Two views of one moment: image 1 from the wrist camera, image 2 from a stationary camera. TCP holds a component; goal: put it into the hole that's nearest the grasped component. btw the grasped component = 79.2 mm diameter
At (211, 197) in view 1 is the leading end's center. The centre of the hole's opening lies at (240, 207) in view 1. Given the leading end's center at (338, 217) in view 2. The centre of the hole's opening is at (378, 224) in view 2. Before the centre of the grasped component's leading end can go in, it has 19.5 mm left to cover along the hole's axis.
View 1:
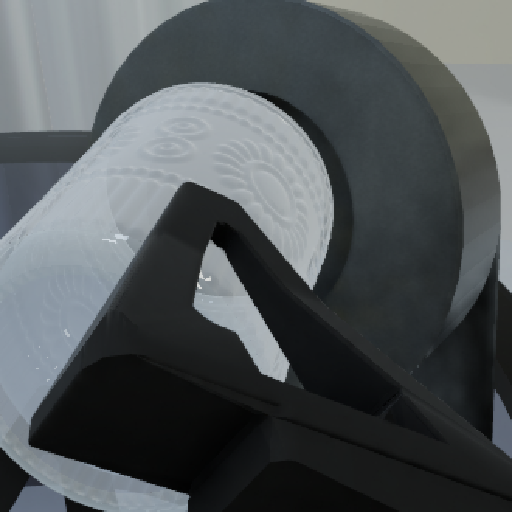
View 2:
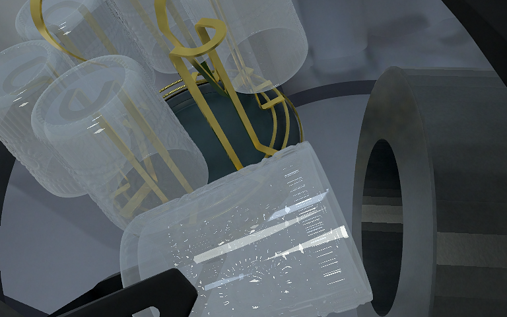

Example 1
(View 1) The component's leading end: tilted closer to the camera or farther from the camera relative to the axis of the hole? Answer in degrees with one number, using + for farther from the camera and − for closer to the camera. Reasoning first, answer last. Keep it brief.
Leading end at (211, 197)
10 mm back along its center line: (203, 210)
If it were straight, that would be at (194, 200)
The difference has a component of 5.3 px closer to the camera
At about 2.61 px/mm, that's 5.3 / 2.61 = 2.0 mm
Its back end leans asin(2.0 / 10) = 12° that way, so its leading end points farther from the camera
Answer: 12
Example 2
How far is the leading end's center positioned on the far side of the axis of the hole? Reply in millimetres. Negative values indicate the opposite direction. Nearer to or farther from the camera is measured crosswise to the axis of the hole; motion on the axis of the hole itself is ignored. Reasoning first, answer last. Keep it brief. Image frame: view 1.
View 1: leading end at (211, 197), hole at (240, 207)
View 2: leading end at (338, 217), hole at (378, 224)
Let g be the gap along the axis, d the offset away from view 1's camera, and s the offset downward in view 1
s ≈ -5.8 mm
In view 1 it looks 8.1 mm out along the axis: 0.53 g + 0.85 d + 0.02 s = 8.1
In view 2 it looks 17.8 mm out along the axis: 0.97 g + 0.17 d + 0.15 s = 17.8
Solving: g = 19.7 mm, d = -2.6 mm
Answer: -2.6
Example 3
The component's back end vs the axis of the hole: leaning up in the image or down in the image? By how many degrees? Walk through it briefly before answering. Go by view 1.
Leading end at (211, 197)
10 mm back along its center line: (203, 210)
If it were straight, that would be at (194, 200)
The difference has a component of 11.3 px down in the image
At about 3.21 px/mm, that's 11.3 / 3.21 = 3.5 mm
Its back end leans asin(3.5 / 10) = 20° that way, so its leading end points up in the image
Answer: Down, 20 degrees
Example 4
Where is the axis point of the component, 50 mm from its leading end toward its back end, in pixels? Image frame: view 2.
(240, 254)
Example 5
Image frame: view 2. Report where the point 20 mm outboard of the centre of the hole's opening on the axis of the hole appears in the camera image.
(335, 222)
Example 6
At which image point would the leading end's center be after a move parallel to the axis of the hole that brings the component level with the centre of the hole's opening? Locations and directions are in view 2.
(380, 218)
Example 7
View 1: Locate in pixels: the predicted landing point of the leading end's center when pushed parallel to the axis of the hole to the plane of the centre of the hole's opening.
(241, 190)
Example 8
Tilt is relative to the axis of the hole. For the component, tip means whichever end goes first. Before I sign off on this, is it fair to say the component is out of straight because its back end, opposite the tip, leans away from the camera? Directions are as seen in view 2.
Yes
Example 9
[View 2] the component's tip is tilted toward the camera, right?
yes
